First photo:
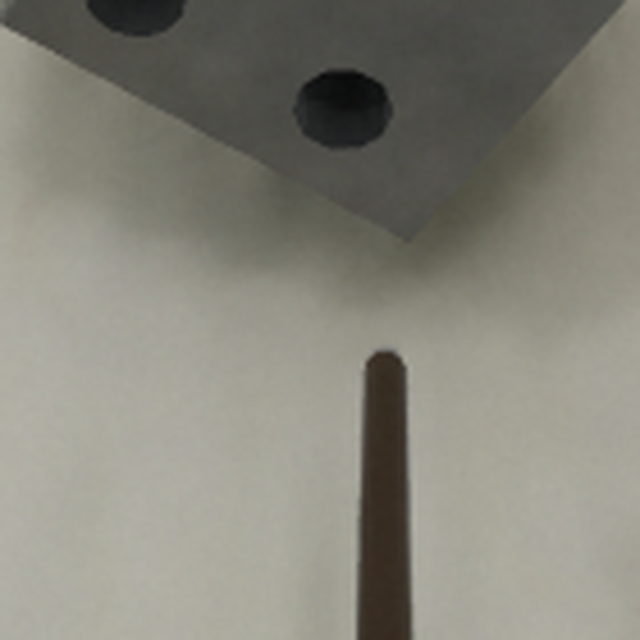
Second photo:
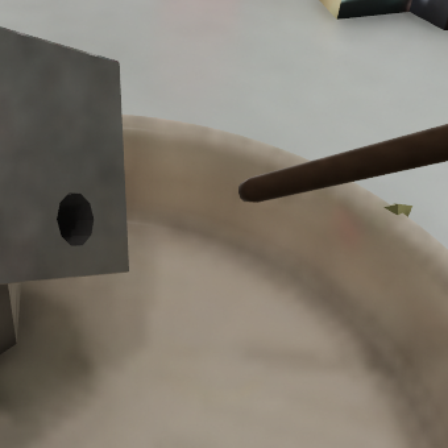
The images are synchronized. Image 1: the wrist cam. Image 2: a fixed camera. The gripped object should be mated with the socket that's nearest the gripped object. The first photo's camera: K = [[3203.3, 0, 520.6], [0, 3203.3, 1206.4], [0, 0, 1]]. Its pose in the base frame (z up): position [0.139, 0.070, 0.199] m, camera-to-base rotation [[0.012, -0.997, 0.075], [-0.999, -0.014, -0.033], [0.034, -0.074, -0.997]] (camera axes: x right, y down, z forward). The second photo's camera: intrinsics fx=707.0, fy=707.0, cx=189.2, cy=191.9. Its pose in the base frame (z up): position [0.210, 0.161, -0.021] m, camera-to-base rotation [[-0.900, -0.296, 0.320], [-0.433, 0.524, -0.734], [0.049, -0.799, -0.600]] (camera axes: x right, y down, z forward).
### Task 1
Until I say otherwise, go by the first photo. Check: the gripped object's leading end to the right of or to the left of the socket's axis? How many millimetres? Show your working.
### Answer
Leading end at (385, 359), socket at (343, 110)
Gap along the axis ≈ 32.5 mm
Pushed straight in, it lands at (391, 115)
Its miss has a component of 48.2 px right
Scale that way ≈ 10.35 px/mm
Offset = 48.2 / 10.35 = 4.7 mm
=> 4.7 mm right

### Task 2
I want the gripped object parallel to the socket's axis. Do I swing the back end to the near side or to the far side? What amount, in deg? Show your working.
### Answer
Leading end at (385, 359)
30 mm back along its center line: (384, 578)
If it were straight, that would be at (379, 611)
The difference has a component of 30.4 px to the near side
At about 7.74 px/mm, that's 30.4 / 7.74 = 3.9 mm
Its back end leans asin(3.9 / 30) = 7° that way, so its leading end points to the far side
=> 7° to the far side

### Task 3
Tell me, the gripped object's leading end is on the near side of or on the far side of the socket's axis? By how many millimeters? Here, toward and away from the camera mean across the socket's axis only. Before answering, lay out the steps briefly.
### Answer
The first photo: leading end at (385, 359), socket at (343, 110)
The second photo: leading end at (243, 192), socket at (75, 219)
Let g be the gap along the axis, d the offset away from the first photo's camera, and s the offset to the right in the first photo
s ≈ 4.7 mm
In the first photo it looks 21.4 mm out along the axis: 0.65 g + 0.76 d - 0.01 s = 21.4
In the second photo it looks -1.9 mm across the axis (down is positive): 0.88 d - 0.48 s = -1.9
Solving: g = 32.5 mm, d = 0.4 mm
=> 0.4 mm to the far side
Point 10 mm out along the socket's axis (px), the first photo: (340, 182)
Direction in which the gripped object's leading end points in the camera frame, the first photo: [-0.02, -0.79, 0.61]
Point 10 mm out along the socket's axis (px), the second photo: (119, 215)
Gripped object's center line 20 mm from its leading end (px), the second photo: (359, 164)
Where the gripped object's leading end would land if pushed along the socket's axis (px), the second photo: (90, 207)
